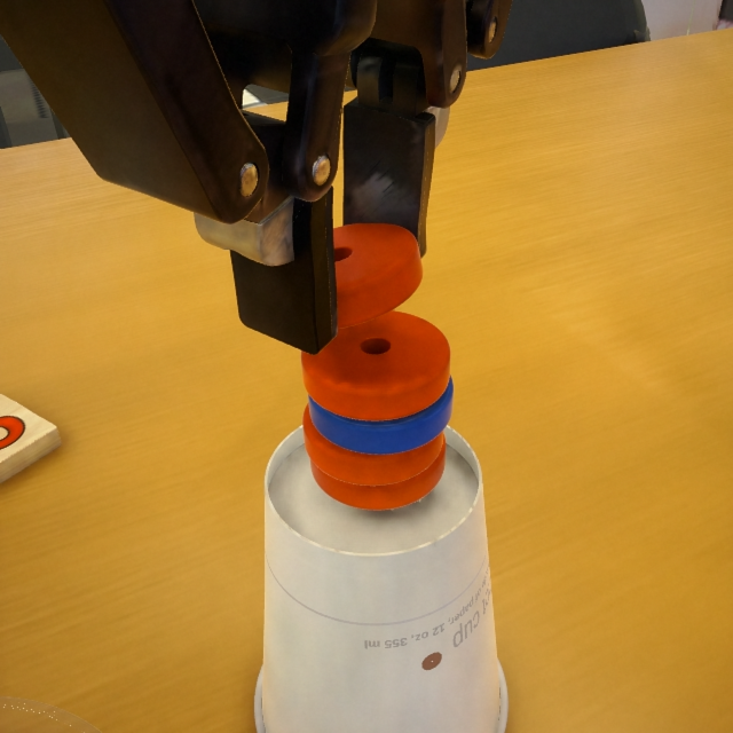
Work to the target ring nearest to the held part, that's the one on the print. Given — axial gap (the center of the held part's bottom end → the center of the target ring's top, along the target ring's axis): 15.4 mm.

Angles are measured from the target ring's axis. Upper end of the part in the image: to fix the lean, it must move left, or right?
right
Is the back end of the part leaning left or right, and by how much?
Left, 12°
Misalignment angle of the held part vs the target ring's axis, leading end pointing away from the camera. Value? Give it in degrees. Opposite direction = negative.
-3
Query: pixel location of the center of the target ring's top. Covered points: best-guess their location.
(375, 345)
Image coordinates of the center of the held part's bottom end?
(346, 292)
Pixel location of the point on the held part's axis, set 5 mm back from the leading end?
(341, 273)
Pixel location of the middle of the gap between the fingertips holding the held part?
(342, 292)
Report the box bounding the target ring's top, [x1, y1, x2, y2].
[300, 308, 449, 389]
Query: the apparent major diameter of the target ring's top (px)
148 px
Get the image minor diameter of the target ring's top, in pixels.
81 px
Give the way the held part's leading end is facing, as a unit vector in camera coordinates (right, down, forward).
[0.23, 0.82, 0.52]
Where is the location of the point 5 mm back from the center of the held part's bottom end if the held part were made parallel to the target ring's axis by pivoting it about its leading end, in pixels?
(345, 273)
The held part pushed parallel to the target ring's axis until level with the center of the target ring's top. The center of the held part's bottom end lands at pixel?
(349, 346)
